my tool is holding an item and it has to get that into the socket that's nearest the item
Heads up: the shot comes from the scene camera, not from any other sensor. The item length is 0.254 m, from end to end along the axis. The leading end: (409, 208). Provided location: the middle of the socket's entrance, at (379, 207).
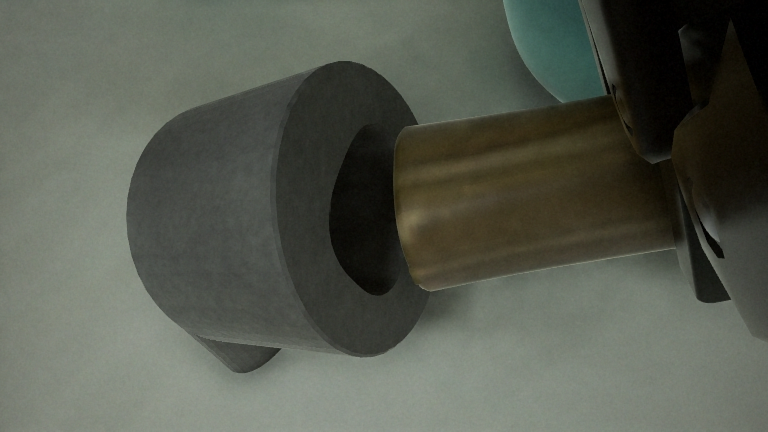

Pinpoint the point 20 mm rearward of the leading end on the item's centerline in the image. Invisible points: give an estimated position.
(508, 190)

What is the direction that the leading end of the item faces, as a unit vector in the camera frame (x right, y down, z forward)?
[-0.95, 0.17, 0.25]

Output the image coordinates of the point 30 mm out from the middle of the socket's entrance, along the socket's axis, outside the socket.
(523, 193)

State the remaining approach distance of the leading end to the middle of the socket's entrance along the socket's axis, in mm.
6.1 mm

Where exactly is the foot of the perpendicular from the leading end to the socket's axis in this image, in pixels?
(405, 205)

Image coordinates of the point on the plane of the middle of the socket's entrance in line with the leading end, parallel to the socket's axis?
(384, 210)

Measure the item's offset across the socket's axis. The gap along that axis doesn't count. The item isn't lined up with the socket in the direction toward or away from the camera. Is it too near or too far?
Too far

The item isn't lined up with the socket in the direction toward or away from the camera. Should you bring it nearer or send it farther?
Nearer

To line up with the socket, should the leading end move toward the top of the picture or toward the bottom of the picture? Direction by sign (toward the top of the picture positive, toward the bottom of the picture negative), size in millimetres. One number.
0.8

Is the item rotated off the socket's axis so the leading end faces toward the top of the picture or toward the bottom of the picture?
Down

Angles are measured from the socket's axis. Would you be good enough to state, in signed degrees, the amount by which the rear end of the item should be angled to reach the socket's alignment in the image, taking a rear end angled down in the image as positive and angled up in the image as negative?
+5°

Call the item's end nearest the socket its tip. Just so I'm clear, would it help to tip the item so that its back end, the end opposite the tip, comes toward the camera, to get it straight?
Yes

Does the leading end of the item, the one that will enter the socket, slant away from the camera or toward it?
toward

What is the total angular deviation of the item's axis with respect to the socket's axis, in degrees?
18

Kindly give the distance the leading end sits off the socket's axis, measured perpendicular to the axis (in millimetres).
1.8
